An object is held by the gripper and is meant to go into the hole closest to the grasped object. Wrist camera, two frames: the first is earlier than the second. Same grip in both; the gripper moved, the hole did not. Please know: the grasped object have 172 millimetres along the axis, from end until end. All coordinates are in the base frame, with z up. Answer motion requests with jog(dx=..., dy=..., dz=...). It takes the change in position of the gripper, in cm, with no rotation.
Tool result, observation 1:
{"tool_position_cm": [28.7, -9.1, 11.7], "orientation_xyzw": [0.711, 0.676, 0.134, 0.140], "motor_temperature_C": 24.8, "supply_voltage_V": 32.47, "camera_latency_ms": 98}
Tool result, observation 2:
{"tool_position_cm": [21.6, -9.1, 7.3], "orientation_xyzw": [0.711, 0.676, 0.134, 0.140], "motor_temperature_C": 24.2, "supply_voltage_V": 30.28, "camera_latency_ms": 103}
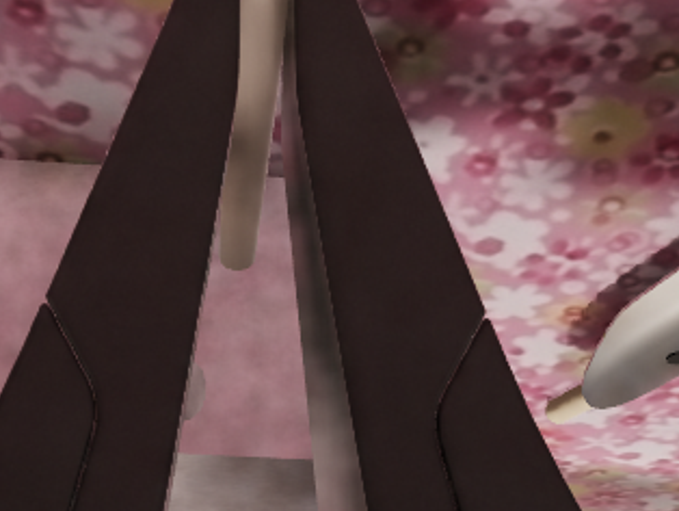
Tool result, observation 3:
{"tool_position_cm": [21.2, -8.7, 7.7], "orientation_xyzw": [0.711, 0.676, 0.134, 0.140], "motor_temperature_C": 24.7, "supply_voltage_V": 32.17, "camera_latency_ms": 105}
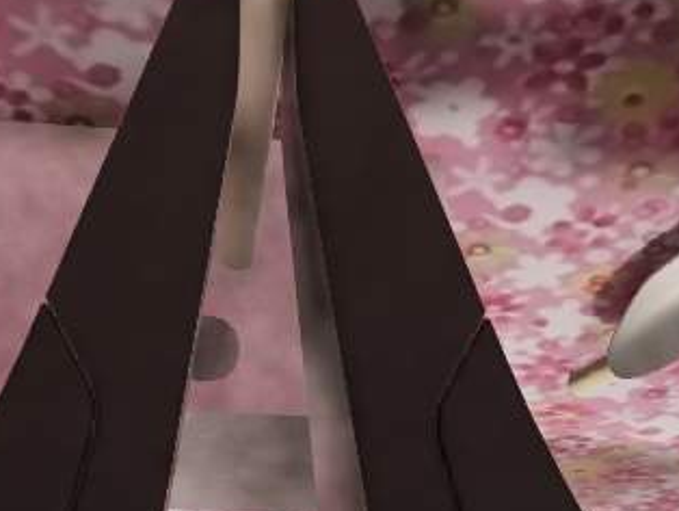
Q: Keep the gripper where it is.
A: jog(dx=0.0, dy=0.0, dz=0.0)

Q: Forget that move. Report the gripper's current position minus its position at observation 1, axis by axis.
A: [-7.5, 0.4, -4.0]
